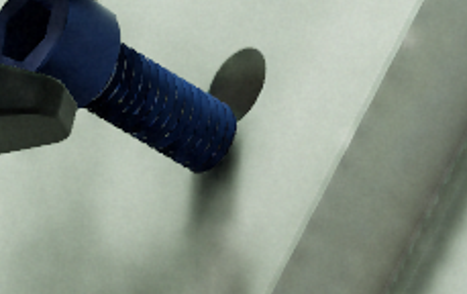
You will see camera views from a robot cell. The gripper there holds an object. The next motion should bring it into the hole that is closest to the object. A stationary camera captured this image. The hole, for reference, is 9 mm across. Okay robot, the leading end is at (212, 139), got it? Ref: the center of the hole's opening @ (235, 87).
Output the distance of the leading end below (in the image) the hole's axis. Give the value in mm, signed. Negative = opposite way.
6.0
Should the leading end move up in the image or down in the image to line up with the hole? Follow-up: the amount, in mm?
Up, 6.0 mm
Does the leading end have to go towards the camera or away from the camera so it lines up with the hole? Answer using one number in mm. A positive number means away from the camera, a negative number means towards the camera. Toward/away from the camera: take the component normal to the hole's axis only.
2.4
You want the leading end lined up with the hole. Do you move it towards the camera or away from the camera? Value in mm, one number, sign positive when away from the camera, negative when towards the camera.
2.4
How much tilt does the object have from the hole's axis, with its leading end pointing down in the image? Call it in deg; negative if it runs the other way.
1
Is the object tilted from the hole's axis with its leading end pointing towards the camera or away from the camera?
Away
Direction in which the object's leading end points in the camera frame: [0.70, 0.40, 0.60]
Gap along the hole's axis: 0.9 mm
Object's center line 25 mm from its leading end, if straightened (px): (34, 42)
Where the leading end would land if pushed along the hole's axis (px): (218, 143)
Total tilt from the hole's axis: 4°
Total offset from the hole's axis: 6.5 mm
